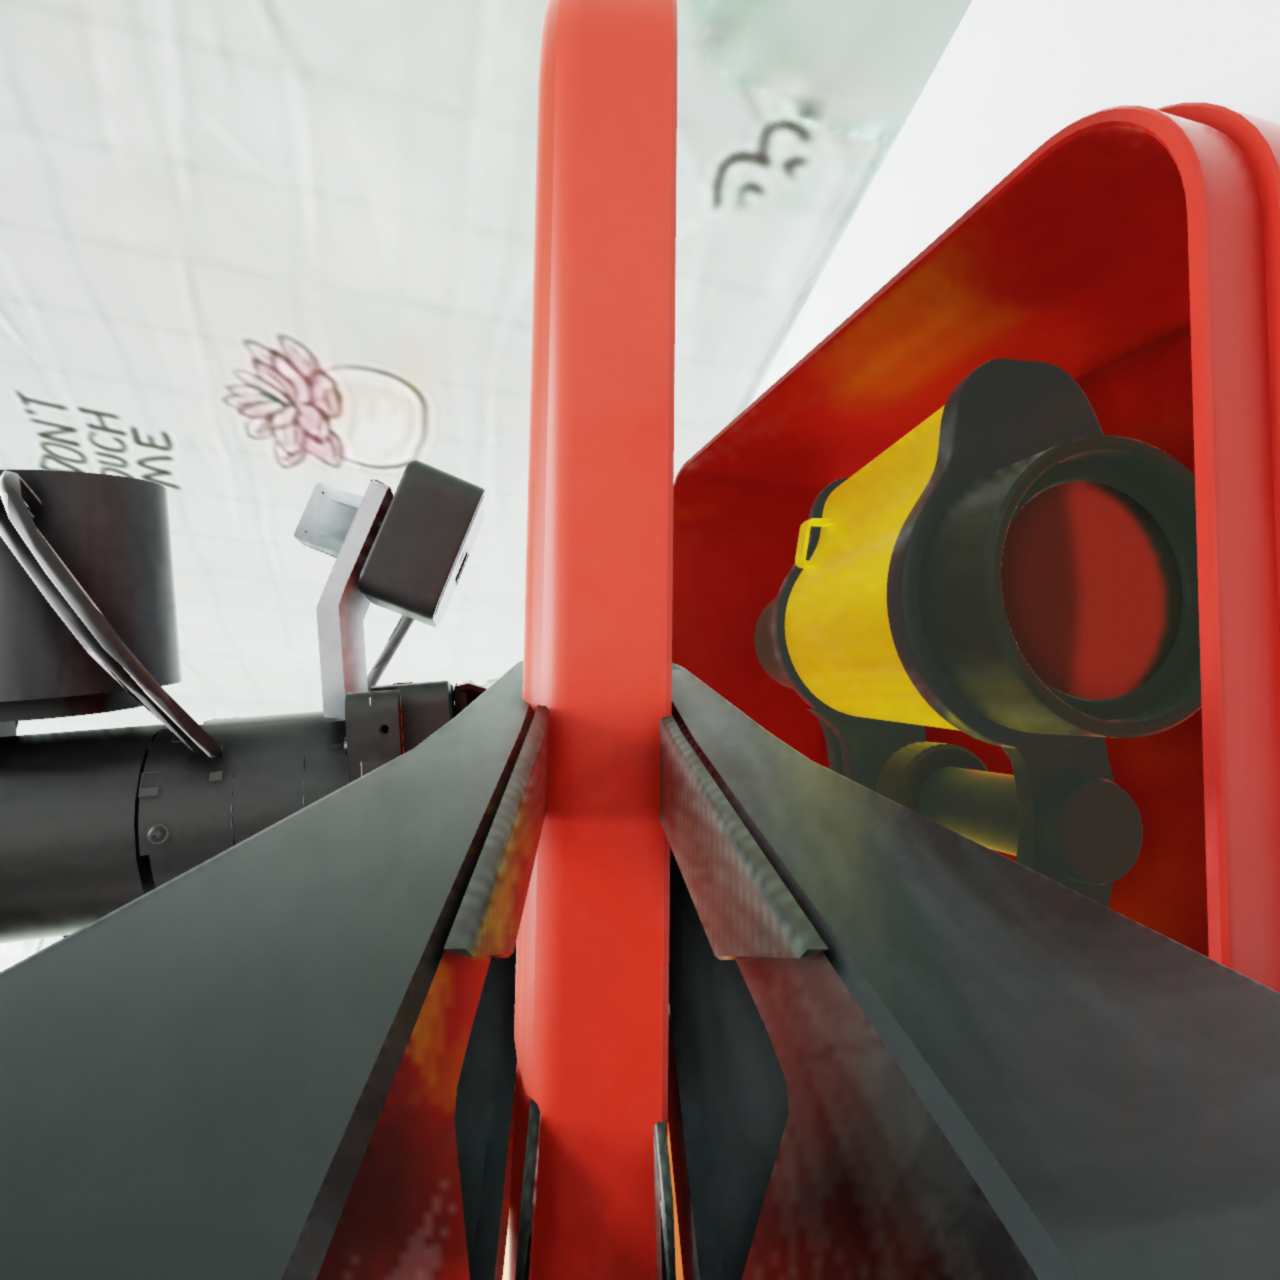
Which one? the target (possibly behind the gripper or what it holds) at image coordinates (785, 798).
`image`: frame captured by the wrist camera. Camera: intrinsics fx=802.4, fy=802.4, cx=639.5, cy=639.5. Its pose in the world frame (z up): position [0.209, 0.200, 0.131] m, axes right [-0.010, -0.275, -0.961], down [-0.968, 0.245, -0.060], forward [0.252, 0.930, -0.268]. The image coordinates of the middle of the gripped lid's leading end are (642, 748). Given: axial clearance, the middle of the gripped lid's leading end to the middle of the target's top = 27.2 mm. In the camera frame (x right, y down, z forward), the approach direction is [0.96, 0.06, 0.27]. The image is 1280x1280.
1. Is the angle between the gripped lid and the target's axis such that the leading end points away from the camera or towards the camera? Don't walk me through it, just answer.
towards
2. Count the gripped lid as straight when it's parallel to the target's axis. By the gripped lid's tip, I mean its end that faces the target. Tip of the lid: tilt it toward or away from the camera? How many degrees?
Away, 15°
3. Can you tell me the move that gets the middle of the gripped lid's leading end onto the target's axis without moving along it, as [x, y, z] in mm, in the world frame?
[-10.0, -7.1, 0.0]
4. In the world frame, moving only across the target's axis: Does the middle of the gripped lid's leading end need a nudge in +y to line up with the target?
no
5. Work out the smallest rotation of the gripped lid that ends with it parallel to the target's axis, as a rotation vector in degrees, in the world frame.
[15, -1, 0]
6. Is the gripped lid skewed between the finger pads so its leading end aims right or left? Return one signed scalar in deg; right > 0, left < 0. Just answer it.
86
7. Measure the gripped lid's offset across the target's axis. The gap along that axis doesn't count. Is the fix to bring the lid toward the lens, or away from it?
Toward the lens, 8.1 mm.
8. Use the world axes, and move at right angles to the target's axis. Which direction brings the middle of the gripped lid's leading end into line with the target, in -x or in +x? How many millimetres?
-x, 10.0 mm
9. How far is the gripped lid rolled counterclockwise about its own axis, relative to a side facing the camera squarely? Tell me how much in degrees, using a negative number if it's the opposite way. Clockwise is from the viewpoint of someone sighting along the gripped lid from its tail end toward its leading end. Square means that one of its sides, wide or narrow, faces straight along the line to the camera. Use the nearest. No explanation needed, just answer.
-3
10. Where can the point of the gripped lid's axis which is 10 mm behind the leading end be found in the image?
(592, 748)
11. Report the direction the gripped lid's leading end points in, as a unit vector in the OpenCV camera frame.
[1.00, 0.01, 0.02]
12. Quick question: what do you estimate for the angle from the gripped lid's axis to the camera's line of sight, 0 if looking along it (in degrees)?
88°
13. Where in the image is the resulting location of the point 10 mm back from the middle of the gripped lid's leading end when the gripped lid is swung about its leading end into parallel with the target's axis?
(593, 747)
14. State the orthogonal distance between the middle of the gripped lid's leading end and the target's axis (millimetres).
12.3 mm
